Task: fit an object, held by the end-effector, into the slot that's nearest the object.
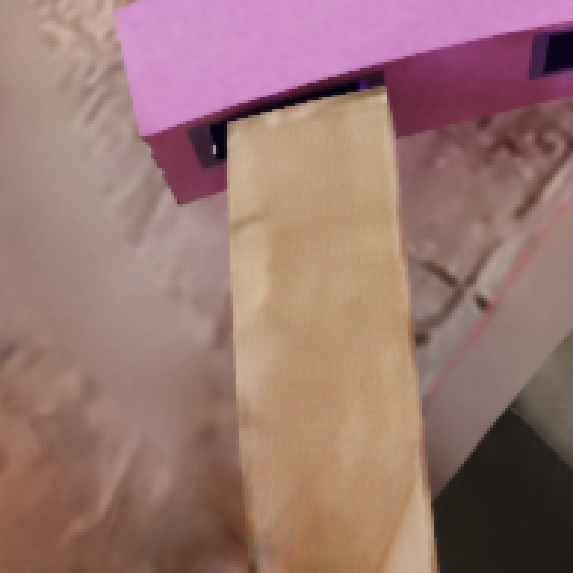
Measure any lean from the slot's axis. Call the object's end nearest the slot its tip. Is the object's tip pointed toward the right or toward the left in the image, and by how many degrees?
Toward the right, 11°
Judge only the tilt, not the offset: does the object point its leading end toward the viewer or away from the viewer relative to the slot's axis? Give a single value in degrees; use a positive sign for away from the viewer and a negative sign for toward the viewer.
+1
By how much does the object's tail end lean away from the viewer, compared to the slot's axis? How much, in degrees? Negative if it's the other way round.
-1
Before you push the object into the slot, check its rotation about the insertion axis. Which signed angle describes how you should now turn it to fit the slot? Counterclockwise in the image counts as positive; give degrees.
-6°
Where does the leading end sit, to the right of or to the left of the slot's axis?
Right
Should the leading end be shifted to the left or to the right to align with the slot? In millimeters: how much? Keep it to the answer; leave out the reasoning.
Left, 4.5 mm
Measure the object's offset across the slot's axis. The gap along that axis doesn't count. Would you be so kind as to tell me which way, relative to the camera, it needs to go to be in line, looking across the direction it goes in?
Away from the camera
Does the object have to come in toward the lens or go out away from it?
out
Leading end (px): [310, 115]
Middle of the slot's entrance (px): [289, 119]
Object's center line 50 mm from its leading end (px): [326, 325]
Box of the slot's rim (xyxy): [203, 78, 372, 161]
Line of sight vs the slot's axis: 55 degrees
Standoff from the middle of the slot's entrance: 3.2 mm
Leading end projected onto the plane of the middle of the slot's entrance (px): [307, 104]
